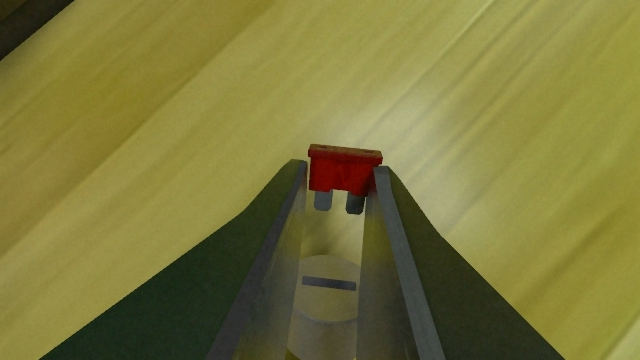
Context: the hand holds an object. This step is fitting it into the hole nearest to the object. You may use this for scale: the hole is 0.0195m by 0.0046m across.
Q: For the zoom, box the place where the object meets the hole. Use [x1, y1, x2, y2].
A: [190, 80, 470, 360]
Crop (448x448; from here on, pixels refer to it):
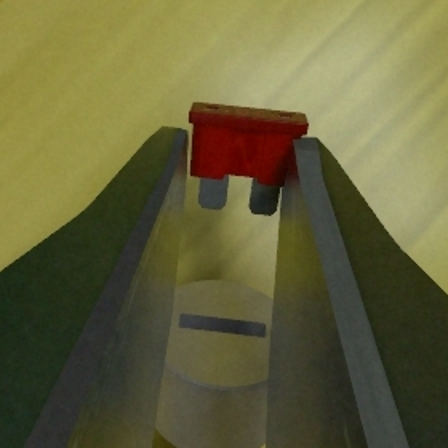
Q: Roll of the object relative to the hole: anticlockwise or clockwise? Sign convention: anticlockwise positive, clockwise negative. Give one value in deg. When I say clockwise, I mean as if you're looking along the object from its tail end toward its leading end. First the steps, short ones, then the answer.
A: Across its leading end, its midline runs from (198, 206) to (275, 215)
Matched to the hole, that would run from (198, 207) to (275, 215)
So it's rolled about 1° clockwise
So: -1
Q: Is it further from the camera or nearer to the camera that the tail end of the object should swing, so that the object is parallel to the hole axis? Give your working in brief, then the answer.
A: Leading end at (236, 211)
10 mm back along its center line: (242, 163)
If it were straight, that would be at (242, 161)
The difference has a component of 1.9 px nearer to the camera
At about 2.03 px/mm, that's 1.9 / 2.03 = 0.9 mm
Its tail end leans asin(0.9 / 10) = 5° that way, so its leading end points further from the camera
So: further
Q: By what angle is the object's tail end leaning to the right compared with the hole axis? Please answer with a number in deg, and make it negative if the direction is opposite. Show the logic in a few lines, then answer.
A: Leading end at (236, 211)
10 mm back along its center line: (242, 163)
If it were straight, that would be at (242, 161)
The difference has a component of 0.0 px to the right
At about 5.72 px/mm, that's 0.0 / 5.72 = 0.0 mm
Its tail end leans asin(0.0 / 10) = 0° that way
So: 0
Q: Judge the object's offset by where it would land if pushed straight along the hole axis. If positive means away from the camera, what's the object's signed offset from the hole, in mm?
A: -6.1 mm
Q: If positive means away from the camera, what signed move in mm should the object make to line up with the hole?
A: +6.1 mm
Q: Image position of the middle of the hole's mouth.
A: (222, 325)
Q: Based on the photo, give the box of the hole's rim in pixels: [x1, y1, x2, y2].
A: [177, 313, 266, 337]
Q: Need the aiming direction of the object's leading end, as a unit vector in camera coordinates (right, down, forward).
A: [-0.08, 0.89, 0.44]
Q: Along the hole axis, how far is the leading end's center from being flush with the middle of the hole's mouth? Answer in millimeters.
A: 31.8 mm
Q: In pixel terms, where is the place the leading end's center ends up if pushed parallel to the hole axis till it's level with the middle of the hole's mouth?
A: (220, 345)
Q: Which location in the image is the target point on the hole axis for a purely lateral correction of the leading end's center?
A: (238, 197)
